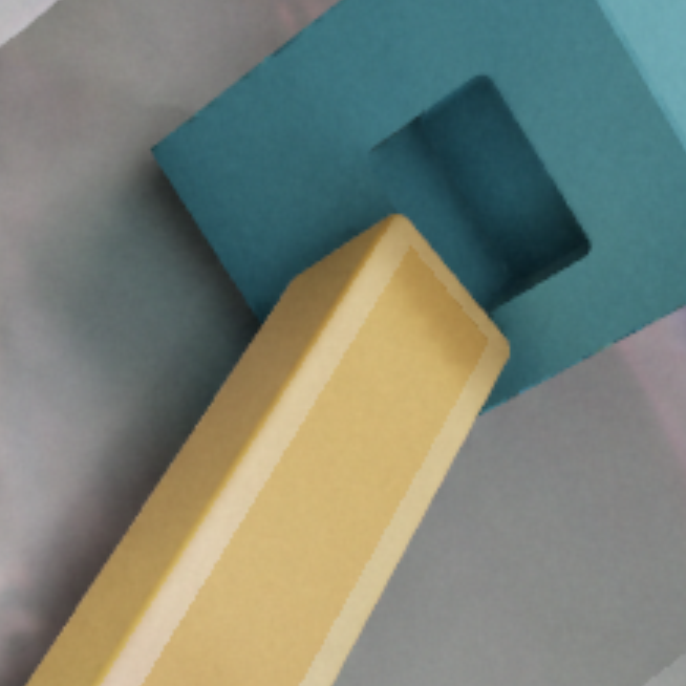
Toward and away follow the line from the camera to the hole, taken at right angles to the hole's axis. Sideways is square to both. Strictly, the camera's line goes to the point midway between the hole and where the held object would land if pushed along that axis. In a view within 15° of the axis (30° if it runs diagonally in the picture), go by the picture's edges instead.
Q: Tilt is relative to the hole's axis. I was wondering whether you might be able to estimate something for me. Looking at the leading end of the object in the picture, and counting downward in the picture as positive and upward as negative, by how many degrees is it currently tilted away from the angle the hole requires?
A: -13°
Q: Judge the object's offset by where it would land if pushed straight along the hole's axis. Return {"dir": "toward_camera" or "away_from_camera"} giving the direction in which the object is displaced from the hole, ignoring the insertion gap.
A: {"dir": "away_from_camera"}
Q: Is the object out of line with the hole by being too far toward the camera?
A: No
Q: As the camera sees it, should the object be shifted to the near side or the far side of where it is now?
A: the near side
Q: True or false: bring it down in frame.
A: False
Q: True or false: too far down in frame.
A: True
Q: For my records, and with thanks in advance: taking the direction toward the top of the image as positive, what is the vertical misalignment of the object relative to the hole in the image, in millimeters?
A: -5 mm
